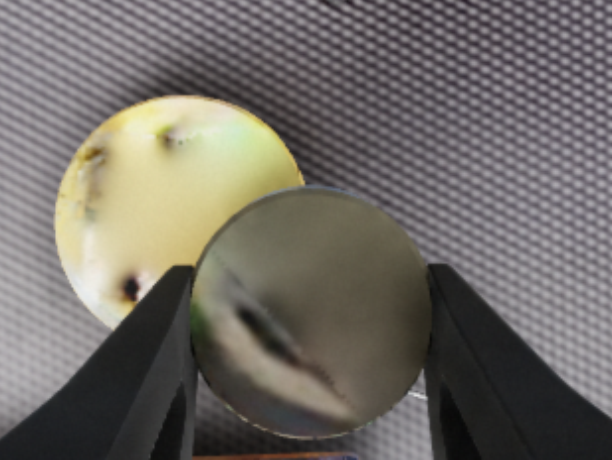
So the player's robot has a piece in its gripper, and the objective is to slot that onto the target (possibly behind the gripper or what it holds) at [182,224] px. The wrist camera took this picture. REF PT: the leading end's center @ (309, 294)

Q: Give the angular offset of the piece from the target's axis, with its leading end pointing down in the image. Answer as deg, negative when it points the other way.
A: 1
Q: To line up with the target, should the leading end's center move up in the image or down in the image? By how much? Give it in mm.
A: Up, 8 mm
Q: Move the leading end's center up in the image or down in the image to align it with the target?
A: Up
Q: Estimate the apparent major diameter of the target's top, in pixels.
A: 260 px
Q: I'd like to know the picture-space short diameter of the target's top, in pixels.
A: 254 px
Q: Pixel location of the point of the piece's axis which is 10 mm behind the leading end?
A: (310, 315)
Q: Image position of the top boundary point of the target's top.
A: (181, 94)
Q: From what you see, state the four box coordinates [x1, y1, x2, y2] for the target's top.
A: [52, 95, 311, 352]
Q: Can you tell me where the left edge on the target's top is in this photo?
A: (52, 224)
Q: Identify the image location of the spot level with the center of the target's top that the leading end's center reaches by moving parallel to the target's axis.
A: (308, 277)
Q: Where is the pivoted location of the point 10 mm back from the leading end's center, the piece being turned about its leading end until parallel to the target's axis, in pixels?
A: (311, 317)
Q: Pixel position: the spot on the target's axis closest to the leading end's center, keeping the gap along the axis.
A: (173, 237)
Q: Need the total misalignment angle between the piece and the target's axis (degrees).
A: 1°
